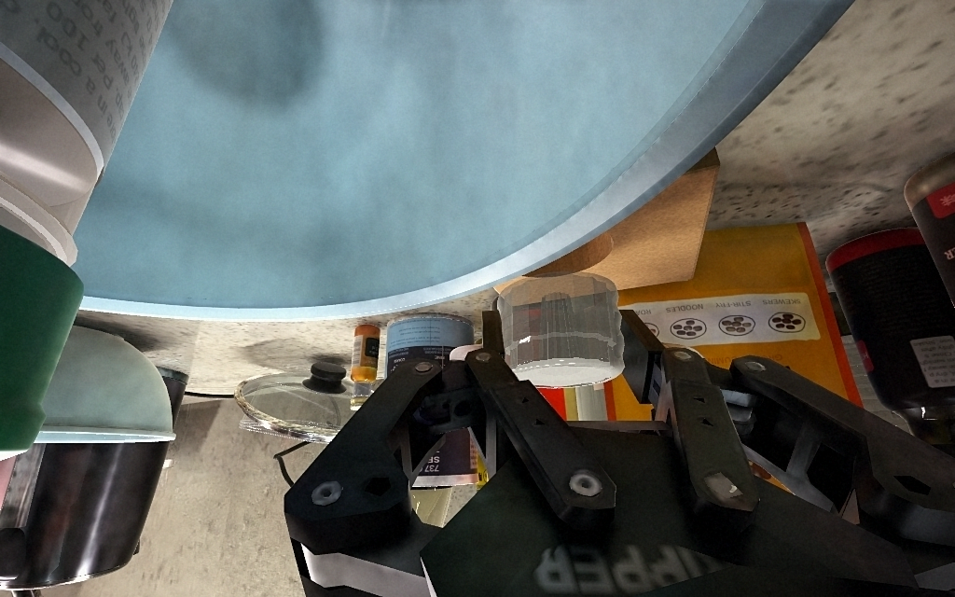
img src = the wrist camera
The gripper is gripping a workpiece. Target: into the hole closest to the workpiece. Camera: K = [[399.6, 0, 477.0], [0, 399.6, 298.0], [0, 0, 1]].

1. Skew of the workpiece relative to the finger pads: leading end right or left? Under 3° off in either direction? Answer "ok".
ok

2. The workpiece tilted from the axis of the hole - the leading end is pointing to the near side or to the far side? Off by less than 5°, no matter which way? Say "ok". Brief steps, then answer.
Leading end at [555, 297]
30 mm back along its center line: [561, 365]
If it were straight, that would be at [562, 366]
The difference has a component of 0.6 px to the near side
At about 0.5 px/mm, that's 0.6 / 0.5 = 1.2 mm
Its rear end leans asin(1.2 / 30) = 2° that way, so its leading end points to the far side
Answer: ok

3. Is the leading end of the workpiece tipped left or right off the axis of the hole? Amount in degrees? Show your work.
Leading end at [555, 297]
30 mm back along its center line: [561, 365]
If it were straight, that would be at [562, 366]
The difference has a component of 1.0 px left
At about 2.55 px/mm, that's 1.0 / 2.55 = 0.4 mm
Its rear end leans asin(0.4 / 30) = 1° that way, so its leading end points right
Answer: 1° right
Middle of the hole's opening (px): [551, 253]
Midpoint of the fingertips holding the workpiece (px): [554, 327]
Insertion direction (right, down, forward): [-0.02, -0.93, 0.37]
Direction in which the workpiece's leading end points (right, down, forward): [0.00, -0.92, 0.40]
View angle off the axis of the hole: 63°
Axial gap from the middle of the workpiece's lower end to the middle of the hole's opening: 19.5 mm
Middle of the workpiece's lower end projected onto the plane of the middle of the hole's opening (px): [551, 256]
